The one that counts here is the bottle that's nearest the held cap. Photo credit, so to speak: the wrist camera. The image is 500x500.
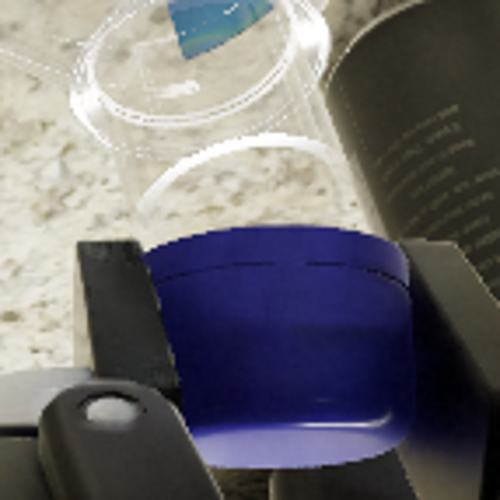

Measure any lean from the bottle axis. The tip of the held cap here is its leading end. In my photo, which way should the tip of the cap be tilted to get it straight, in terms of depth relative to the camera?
Away from the camera

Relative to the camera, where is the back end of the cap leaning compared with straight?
Away from the camera

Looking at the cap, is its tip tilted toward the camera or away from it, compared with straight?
toward

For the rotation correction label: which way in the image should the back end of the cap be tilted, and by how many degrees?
Right, 13.4°
